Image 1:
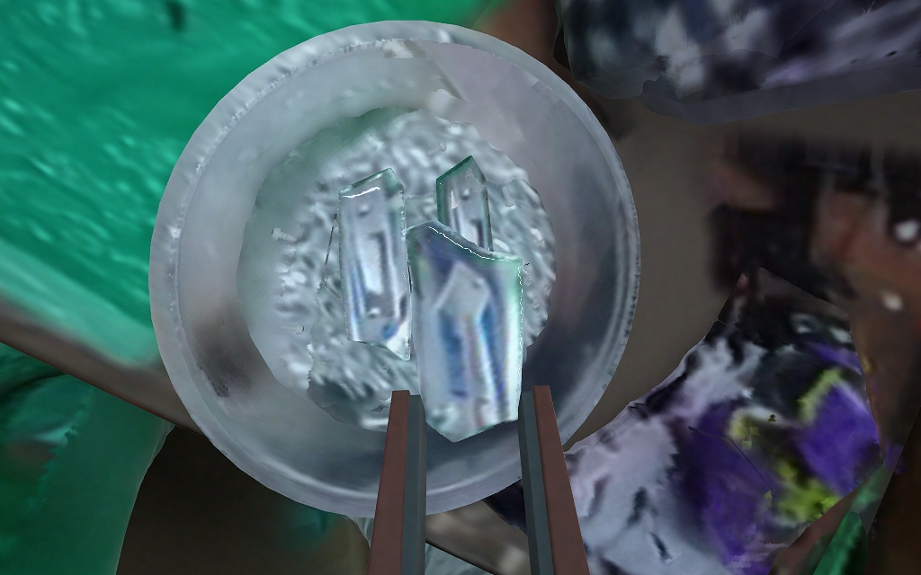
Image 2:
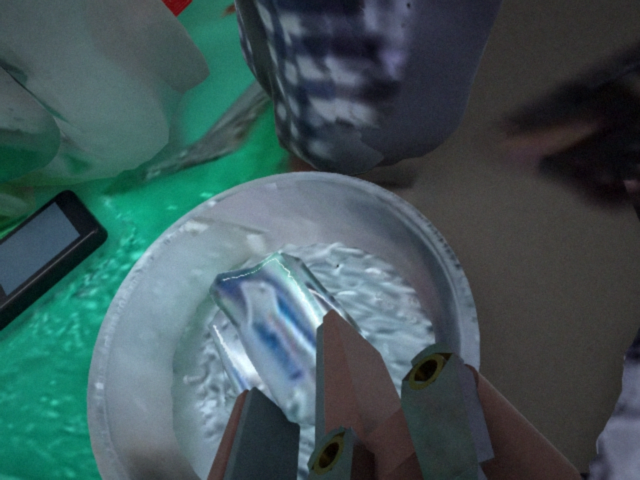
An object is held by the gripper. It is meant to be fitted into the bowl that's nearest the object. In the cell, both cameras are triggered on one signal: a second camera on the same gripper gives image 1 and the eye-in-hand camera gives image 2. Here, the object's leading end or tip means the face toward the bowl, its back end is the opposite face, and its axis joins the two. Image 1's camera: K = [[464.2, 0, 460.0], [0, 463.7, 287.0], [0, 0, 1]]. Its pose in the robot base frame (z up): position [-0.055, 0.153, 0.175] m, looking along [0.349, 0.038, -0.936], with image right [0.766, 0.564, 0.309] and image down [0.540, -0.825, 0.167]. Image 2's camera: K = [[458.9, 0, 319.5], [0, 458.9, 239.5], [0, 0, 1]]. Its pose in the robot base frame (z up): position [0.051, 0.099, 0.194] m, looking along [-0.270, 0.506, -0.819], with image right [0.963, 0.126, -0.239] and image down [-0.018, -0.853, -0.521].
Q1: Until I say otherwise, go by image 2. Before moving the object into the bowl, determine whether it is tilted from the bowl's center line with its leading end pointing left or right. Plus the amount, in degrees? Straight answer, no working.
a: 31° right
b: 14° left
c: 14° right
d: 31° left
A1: c
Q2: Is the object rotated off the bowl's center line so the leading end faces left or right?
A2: right
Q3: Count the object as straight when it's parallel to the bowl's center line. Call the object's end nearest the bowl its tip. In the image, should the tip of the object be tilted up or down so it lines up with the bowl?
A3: down
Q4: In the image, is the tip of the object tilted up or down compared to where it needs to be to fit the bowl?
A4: up
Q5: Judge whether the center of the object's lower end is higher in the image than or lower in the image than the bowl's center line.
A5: lower
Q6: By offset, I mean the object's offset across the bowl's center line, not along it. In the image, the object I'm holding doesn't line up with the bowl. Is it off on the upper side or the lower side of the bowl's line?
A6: lower
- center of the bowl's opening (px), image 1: x=434, y=290
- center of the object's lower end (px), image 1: x=467, y=350
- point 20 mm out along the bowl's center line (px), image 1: x=454, y=303
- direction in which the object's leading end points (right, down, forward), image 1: [-0.01, -0.20, 0.98]
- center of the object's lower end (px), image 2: x=290, y=342
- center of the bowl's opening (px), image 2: x=268, y=329
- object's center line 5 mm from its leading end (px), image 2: x=281, y=339
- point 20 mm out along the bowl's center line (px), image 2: x=248, y=307
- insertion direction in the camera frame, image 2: [0.24, 0.52, 0.82]
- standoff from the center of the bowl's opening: 0.0131 m
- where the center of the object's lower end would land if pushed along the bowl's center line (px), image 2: x=301, y=355
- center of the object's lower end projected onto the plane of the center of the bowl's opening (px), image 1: x=453, y=338
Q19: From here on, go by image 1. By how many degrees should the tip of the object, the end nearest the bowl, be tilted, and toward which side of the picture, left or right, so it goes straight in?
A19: 17° to the left
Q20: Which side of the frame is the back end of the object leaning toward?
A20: Left
